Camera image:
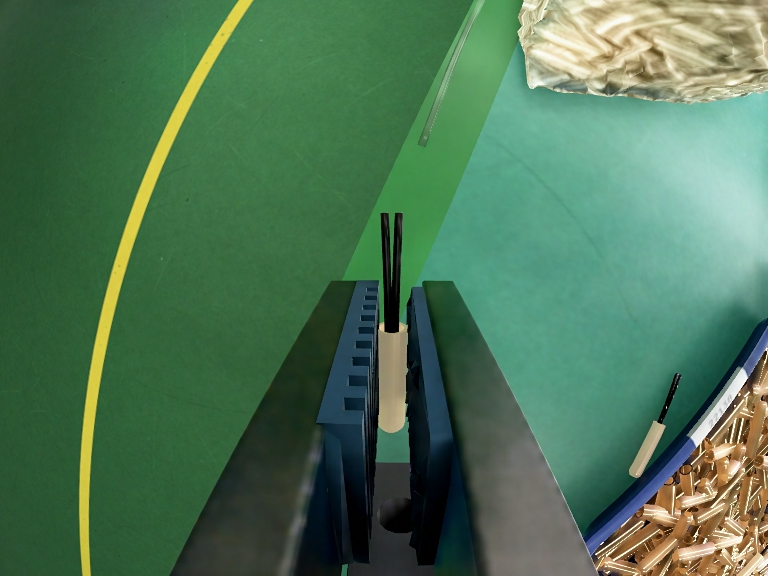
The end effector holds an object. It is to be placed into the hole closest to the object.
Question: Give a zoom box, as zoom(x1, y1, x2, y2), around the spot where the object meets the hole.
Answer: zoom(250, 226, 600, 576)
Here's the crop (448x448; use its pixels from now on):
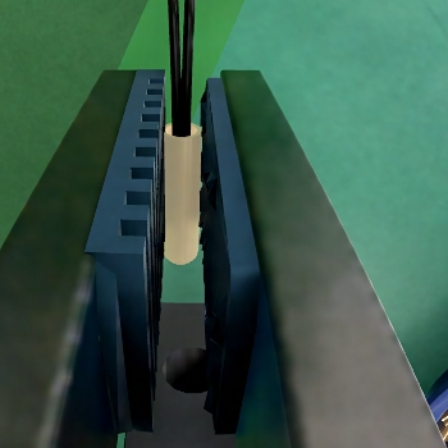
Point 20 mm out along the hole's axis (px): [196, 296]
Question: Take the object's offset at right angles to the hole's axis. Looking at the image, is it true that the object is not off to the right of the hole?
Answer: Yes
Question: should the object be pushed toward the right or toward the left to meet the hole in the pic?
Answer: toward the right
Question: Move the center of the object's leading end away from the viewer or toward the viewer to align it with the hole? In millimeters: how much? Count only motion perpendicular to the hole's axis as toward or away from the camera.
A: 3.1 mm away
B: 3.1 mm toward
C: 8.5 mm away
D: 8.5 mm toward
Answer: B
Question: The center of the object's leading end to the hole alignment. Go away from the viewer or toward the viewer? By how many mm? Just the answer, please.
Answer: Toward, 3.1 mm
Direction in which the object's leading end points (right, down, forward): [0.00, 0.95, 0.31]
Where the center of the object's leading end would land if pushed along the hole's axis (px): [178, 357]
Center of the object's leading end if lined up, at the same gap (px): [197, 269]
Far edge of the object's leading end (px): [181, 246]
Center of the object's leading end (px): [180, 257]
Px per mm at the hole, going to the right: 5.3
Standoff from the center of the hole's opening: 25.8 mm
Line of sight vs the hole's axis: 38 degrees
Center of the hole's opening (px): [193, 369]
